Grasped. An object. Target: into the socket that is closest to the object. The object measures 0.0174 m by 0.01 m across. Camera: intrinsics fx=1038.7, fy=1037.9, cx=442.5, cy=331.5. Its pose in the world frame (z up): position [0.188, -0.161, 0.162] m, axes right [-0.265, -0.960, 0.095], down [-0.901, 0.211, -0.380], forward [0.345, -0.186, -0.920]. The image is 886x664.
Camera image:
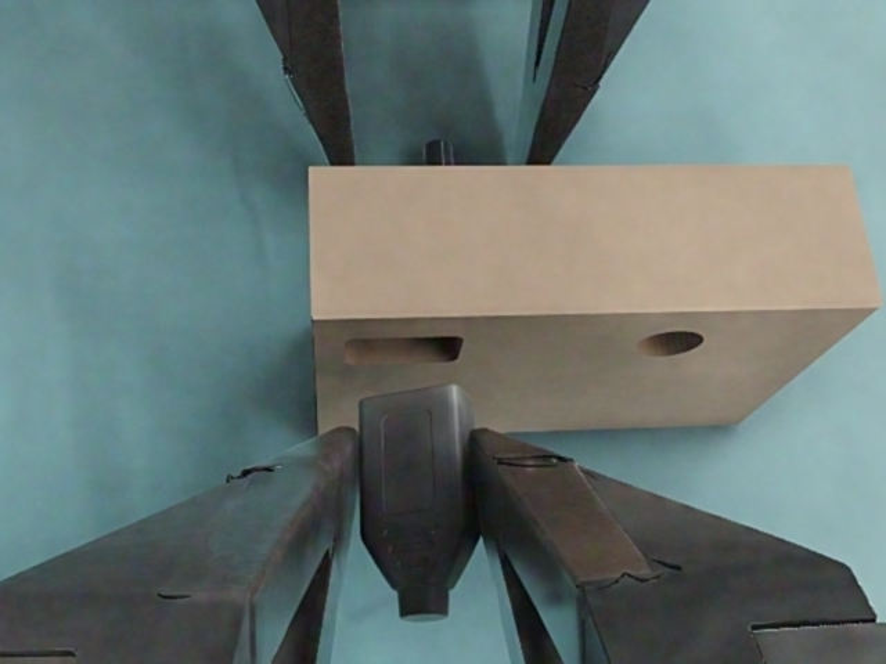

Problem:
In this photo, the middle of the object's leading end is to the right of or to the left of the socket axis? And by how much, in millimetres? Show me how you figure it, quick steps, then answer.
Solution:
Leading end at [416, 398], socket at [403, 350]
Gap along the axis ≈ 8.2 mm
Pushed straight in, it lands at [413, 351]
Its miss has a component of 10.4 px to the right
Scale that way ≈ 6.04 px/mm
Offset = 10.4 / 6.04 = 1.7 mm
Answer: 1.7 mm right

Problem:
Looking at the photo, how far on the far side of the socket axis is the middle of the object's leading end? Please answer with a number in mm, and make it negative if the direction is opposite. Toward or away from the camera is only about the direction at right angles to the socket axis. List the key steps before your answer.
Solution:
Leading end at [416, 398], socket at [403, 350]
Gap along the axis ≈ 8.2 mm
Pushed straight in, it lands at [413, 351]
Its miss has a component of 1.1 px further from the camera
Scale that way ≈ 2.17 px/mm
Offset = 1.1 / 2.17 = 0.5 mm
Answer: 0.5

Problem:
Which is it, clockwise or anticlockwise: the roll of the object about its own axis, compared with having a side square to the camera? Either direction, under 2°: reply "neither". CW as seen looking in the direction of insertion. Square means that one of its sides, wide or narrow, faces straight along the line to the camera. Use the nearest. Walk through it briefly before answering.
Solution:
Across its leading end, its midline runs from [366, 406] to [466, 389]
Square to the camera, that would run from [362, 400] to [469, 396]
So it's rolled about 20° anticlockwise
Answer: Anticlockwise

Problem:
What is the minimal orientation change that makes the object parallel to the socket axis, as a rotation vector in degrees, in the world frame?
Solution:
[-1, -2, 1]

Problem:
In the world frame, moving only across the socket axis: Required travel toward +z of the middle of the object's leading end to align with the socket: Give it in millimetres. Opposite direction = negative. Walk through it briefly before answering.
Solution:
Move to the right ≈ -1.7 mm, along [-0.20, -0.98, 0.08]
Move further from the camera ≈ -0.5 mm, along [-0.02, -0.08, -1.00]
z: -1.7 × 0.08 + -0.5 × -1.0 = 0.4 mm
Answer: 0.4

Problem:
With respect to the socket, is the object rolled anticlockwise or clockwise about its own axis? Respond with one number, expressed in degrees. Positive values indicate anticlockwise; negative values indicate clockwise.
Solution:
25

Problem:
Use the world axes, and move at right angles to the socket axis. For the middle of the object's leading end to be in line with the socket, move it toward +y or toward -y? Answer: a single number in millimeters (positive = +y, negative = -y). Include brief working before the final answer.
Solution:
Move to the right ≈ -1.7 mm, along [-0.20, -0.98, 0.08]
Move further from the camera ≈ -0.5 mm, along [-0.02, -0.08, -1.00]
y: -1.7 × -0.98 + -0.5 × -0.08 = 1.7 mm
Answer: 1.7

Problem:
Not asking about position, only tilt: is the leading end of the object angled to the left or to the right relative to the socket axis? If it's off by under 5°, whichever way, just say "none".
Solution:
none

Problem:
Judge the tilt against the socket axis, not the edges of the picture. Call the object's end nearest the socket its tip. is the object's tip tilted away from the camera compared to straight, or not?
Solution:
yes

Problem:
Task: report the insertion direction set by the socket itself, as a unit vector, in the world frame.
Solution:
[0.98, -0.20, 0.00]

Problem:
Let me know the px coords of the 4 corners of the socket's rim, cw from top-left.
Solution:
[344, 338], [464, 336], [456, 361], [344, 364]

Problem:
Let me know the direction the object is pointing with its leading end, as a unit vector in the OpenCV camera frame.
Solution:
[-0.05, -0.91, 0.42]

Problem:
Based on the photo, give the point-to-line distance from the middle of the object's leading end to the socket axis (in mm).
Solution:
1.8
